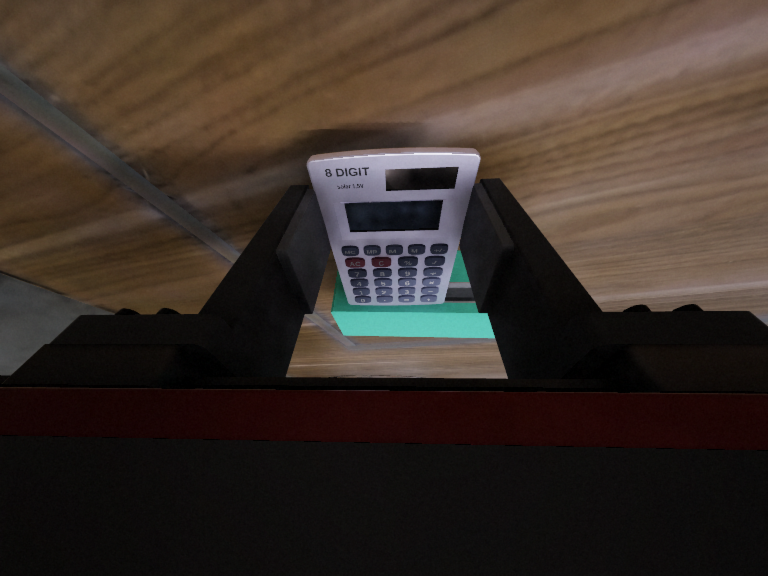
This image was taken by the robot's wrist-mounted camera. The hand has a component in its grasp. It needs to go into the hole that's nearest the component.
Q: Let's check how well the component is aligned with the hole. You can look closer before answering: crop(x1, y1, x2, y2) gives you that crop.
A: crop(240, 80, 520, 360)
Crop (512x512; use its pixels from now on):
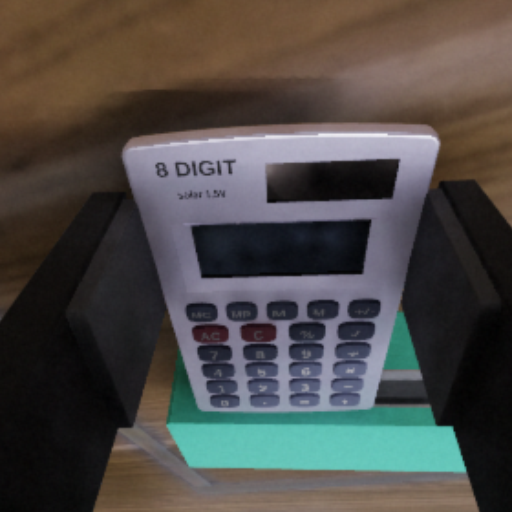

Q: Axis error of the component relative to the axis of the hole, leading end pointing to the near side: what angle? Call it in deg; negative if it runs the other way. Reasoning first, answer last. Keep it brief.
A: If it were straight, the component would be seen about 28° from end-on
It's seen about 33° from end-on
Its back end leans 33 - 28 = 5° to the far side, so its leading end points to the near side
=> 5

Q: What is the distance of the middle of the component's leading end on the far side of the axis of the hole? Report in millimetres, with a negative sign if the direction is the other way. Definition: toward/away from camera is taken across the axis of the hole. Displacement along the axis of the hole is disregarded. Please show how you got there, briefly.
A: Leading end at (284, 404), hole at (365, 387)
Gap along the axis ≈ 2.0 mm
Pushed straight in, it lands at (284, 407)
Its miss has a component of 29.0 px to the near side
Scale that way ≈ 2.68 px/mm
Offset = 29.0 / 2.68 = 10.8 mm
=> -10.8

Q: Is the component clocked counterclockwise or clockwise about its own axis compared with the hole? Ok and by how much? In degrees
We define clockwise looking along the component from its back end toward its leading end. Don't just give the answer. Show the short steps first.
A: Across its leading end, its midline runs from (205, 405) to (365, 403)
Matched to the hole, that would run from (205, 403) to (365, 405)
So it's rolled about 2° counterclockwise
=> counterclockwise, 2°

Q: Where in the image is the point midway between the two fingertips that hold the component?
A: (280, 254)

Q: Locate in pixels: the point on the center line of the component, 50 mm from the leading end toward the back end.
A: (281, 288)

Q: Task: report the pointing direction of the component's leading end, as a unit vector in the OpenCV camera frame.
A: [0.05, 0.59, 0.81]

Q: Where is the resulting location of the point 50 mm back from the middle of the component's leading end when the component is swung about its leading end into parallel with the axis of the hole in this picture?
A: (279, 302)
